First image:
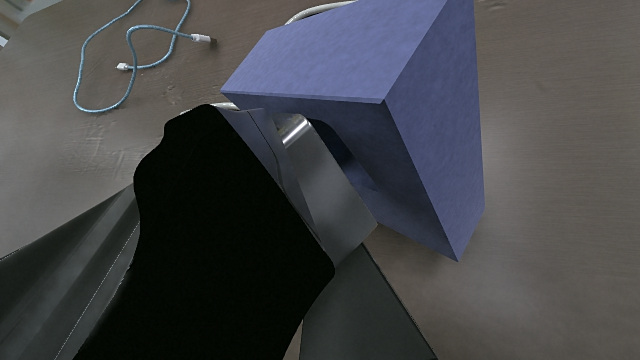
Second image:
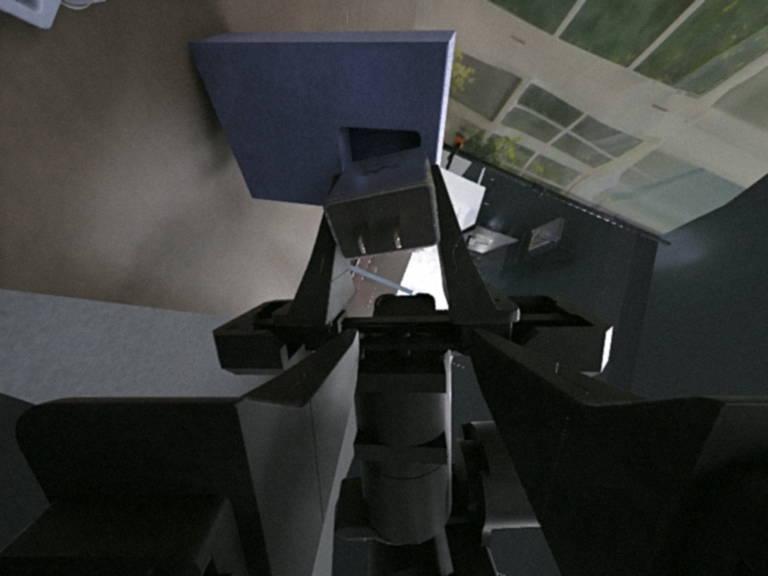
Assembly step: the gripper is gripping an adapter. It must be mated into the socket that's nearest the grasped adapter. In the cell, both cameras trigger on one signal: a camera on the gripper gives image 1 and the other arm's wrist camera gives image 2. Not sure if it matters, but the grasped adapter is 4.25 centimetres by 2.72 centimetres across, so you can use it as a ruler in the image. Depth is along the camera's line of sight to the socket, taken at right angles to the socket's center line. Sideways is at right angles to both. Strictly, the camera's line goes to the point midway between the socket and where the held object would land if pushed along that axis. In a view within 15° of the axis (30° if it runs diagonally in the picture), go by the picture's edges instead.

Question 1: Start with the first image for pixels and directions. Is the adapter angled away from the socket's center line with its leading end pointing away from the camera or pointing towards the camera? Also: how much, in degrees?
away, 1°

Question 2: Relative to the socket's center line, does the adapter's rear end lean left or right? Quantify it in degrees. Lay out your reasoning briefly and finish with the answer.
Leading end at [326, 168]
10 mm back along its center line: [303, 189]
If it were straight, that would be at [309, 195]
The difference has a component of 7.9 px left
At about 3.27 px/mm, that's 7.9 / 3.27 = 2.4 mm
Its rear end leans asin(2.4 / 10) = 14° that way, so its leading end points right
=> left, 14°

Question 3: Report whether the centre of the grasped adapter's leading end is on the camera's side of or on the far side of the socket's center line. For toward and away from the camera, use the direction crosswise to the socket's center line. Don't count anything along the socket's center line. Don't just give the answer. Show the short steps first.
The first image: leading end at [326, 168], socket at [331, 155]
The second image: leading end at [389, 181], socket at [378, 157]
Let g be the gap along the axis, d the offset away from the first image's camera, and s the offset to the right in the first image
s ≈ 1.0 mm
In the first image it looks 4.0 mm out along the axis: 0.96 g + 0.27 d = 4.0
In the second image it looks 11.1 mm across the axis (right is positive): -0.98 d - 0.22 s = 11.1
Solving: g = 7.4 mm, d = -11.6 mm
=> camera's side

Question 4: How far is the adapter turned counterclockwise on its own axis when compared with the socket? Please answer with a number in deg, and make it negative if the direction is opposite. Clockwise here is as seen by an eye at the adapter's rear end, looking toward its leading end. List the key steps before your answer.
Across its leading end, its midline runs from [286, 111] to [356, 210]
Matched to the socket, that would run from [293, 113] to [349, 205]
So it's rolled about 13° counterclockwise
=> 13

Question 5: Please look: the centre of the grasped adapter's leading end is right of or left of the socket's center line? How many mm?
right, 1.0 mm

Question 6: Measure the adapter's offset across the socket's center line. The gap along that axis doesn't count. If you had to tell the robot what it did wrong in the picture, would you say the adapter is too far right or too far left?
I'd say it's too far right.
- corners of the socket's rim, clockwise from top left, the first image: [271, 111], [327, 121], [383, 194], [333, 174]
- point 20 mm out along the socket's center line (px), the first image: [301, 201]
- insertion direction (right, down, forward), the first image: [0.54, -0.83, 0.16]
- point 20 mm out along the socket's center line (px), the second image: [368, 175]
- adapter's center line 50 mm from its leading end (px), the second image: [383, 223]
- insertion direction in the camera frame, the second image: [0.24, -0.72, 0.65]
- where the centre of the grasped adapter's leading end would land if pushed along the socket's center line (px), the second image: [392, 175]
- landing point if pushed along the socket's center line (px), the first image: [339, 149]
